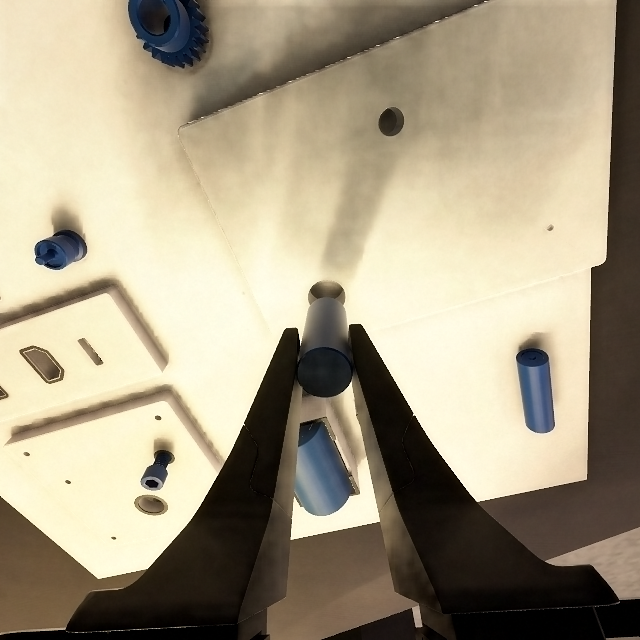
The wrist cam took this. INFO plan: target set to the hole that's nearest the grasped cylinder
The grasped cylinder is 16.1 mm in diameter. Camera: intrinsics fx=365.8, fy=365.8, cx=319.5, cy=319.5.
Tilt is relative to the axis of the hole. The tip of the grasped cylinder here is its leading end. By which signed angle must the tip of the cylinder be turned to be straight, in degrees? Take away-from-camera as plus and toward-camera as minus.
-9°

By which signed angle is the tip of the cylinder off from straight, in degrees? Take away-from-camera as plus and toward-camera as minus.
+9°

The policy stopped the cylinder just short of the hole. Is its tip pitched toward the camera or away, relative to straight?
Its tip is pitched away from the camera.
